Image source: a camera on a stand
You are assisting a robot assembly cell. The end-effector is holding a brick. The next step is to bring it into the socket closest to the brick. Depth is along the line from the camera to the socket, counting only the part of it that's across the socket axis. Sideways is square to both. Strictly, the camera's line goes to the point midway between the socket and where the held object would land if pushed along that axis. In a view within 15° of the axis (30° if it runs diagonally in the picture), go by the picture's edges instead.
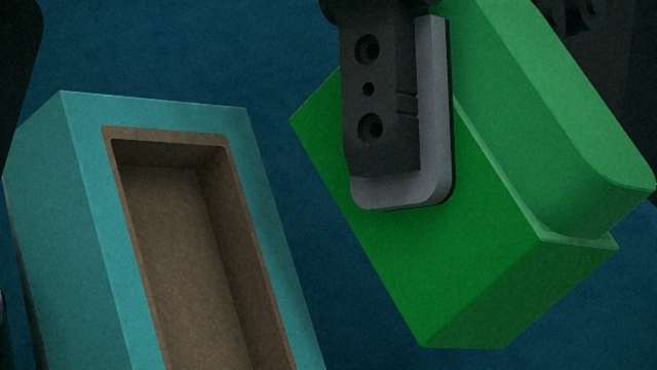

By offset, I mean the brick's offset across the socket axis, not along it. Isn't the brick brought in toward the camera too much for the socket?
No

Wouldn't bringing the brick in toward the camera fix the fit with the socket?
Yes

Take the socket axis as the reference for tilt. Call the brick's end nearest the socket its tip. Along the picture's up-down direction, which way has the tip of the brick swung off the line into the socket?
Downward

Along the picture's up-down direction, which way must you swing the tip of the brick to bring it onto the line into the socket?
Upward

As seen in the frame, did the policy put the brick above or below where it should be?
Below

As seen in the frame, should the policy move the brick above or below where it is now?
Above

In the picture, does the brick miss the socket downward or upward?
It misses downward in the picture.

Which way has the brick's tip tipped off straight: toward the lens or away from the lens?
Toward the lens, by 12°.
